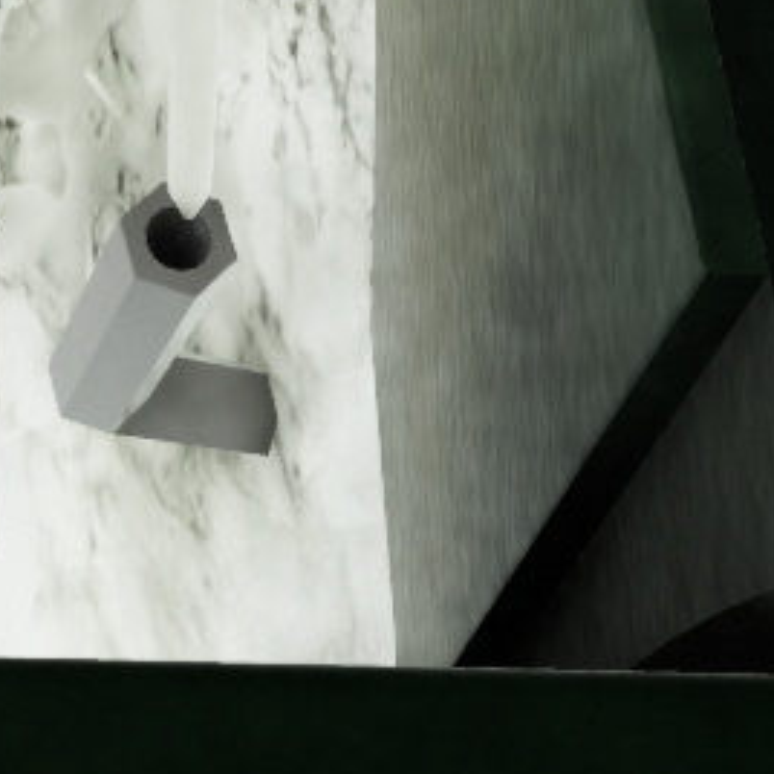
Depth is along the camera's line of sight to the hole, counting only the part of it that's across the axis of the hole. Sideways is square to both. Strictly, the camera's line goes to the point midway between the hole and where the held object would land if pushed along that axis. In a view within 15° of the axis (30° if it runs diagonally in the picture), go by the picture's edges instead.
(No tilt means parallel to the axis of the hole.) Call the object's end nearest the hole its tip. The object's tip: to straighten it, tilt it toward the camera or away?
Toward, by 8°.
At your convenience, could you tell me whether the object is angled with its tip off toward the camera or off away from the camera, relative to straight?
Away
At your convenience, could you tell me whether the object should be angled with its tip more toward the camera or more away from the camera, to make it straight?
Toward
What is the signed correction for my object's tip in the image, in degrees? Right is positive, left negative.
-10°
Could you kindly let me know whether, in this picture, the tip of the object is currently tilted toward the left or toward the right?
The tip is tilted toward the right.
